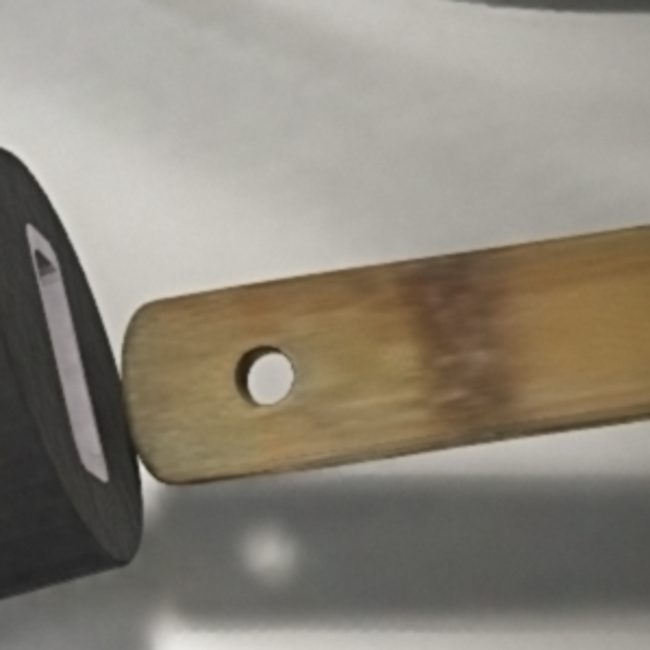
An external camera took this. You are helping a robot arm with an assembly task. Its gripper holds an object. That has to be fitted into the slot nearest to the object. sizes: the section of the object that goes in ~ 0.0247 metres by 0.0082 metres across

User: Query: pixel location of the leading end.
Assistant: (126, 400)
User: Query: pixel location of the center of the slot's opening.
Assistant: (67, 351)
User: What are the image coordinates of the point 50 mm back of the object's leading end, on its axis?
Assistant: (515, 343)
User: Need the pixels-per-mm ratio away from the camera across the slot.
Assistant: 1.7
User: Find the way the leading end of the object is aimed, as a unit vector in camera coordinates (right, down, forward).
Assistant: [-0.92, 0.16, 0.36]
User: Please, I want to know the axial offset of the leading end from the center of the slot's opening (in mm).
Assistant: 3 mm
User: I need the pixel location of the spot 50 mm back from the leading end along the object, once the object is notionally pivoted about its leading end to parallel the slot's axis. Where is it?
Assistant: (502, 286)
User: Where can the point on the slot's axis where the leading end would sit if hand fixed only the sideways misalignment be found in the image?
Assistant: (91, 344)
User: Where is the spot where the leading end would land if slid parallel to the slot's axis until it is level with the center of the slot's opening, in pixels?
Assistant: (103, 407)
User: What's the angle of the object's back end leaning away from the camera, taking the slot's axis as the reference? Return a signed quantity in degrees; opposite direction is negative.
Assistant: -3
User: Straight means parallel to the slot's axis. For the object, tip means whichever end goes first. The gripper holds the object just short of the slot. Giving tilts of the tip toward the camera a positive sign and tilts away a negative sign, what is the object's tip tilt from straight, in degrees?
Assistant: -3°
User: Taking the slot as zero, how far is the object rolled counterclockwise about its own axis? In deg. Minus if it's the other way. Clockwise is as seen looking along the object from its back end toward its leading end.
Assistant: 10
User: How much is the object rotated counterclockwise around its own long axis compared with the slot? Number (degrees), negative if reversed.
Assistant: 10
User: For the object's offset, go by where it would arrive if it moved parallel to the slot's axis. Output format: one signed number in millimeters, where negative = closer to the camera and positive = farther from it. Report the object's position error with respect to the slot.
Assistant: 11
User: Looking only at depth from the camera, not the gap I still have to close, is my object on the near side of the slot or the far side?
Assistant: It's on the far side.
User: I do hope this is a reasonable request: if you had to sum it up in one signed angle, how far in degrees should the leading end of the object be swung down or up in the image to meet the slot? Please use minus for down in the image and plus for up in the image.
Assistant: -8°
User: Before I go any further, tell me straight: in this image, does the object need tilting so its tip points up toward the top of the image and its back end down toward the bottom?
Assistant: No
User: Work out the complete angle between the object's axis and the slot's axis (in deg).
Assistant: 9°
